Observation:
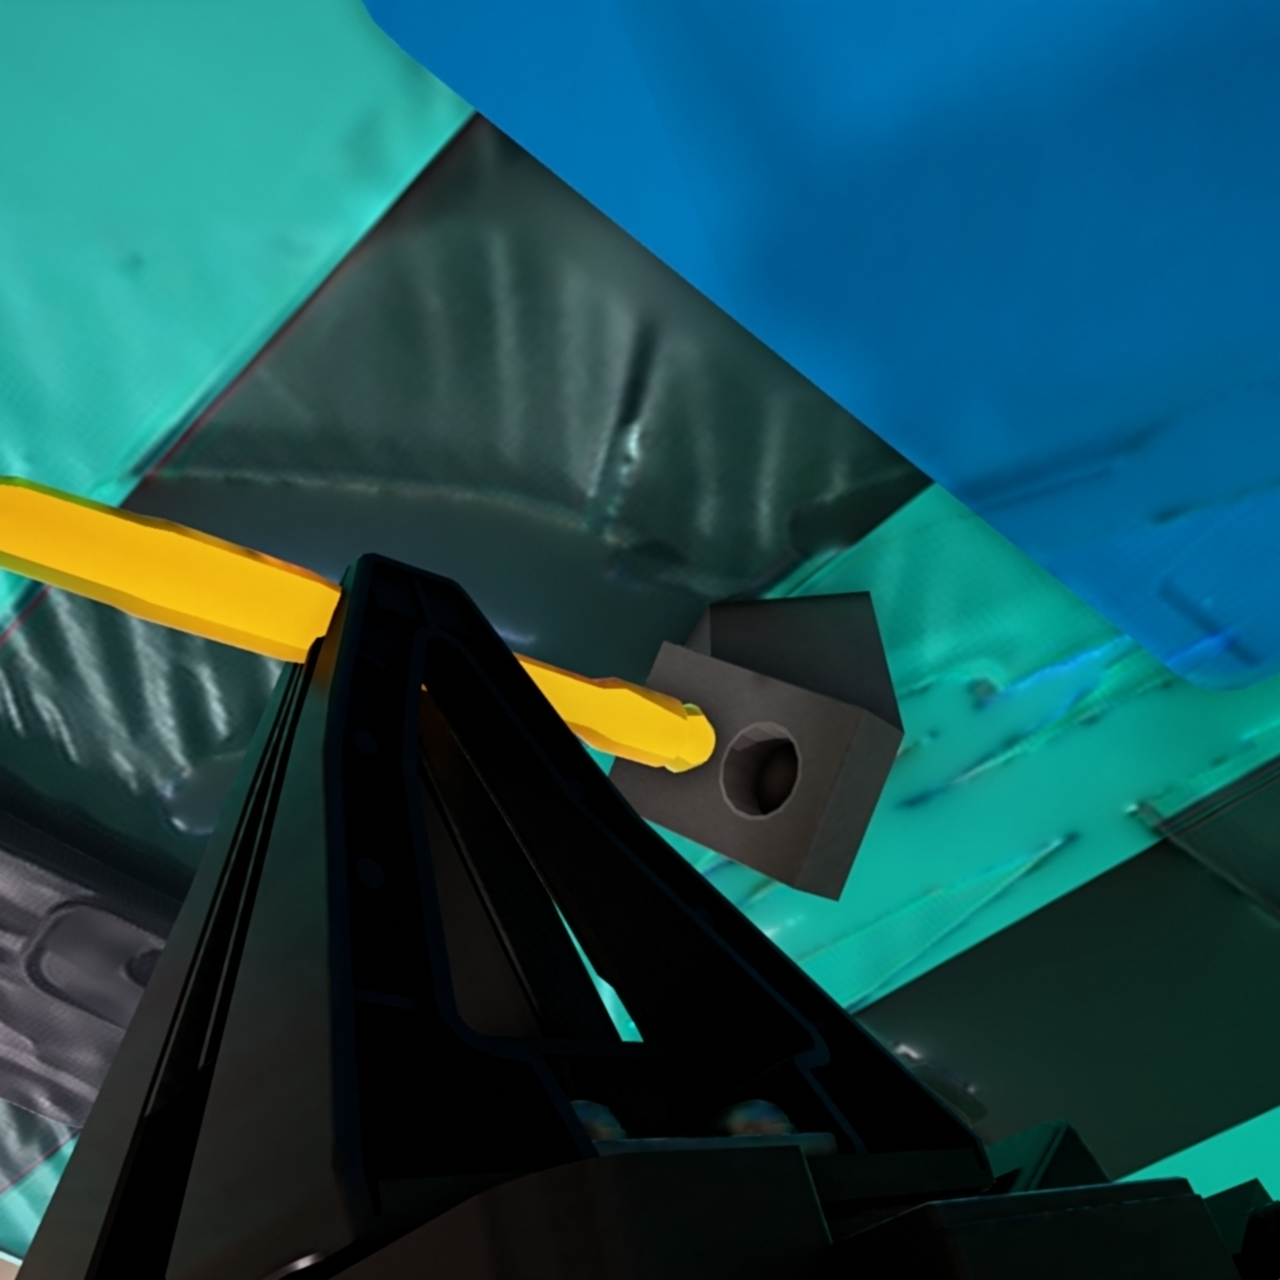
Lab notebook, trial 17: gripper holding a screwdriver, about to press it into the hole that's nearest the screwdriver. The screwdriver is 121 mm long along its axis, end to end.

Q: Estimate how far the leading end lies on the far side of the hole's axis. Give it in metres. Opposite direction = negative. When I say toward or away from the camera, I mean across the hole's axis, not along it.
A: 0.0046
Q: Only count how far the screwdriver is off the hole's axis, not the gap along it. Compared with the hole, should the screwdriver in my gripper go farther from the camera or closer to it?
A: It should go closer to the camera.
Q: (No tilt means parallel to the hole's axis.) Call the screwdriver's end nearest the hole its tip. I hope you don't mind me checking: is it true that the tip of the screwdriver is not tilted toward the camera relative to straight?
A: No
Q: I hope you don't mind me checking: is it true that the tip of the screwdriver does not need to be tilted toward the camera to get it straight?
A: Yes
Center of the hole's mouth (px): [759, 770]
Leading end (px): [700, 743]
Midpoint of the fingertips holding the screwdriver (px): [393, 618]
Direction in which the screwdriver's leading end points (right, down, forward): [0.72, 0.27, 0.64]
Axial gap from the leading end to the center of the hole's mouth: 0.0096 m
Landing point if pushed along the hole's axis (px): [734, 758]
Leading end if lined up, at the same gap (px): [727, 756]
